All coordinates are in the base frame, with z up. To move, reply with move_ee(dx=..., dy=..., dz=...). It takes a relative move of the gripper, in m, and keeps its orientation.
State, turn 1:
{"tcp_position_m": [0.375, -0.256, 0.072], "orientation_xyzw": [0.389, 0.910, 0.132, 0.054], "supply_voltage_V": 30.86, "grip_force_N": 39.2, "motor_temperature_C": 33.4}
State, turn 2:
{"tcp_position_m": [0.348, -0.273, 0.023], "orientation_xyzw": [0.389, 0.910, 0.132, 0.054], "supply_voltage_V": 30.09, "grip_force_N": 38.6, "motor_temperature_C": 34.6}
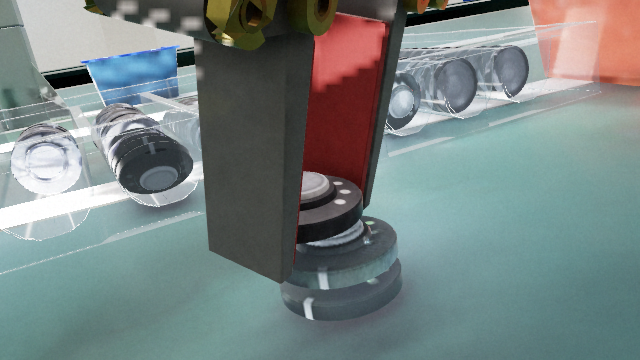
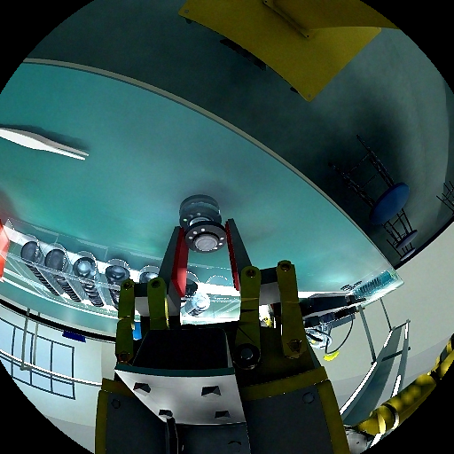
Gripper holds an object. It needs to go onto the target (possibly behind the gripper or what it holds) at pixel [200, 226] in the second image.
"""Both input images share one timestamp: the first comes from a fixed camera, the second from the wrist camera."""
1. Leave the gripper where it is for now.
move_ee(dx=0.000, dy=0.000, dz=0.000)
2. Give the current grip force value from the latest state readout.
38.6 N
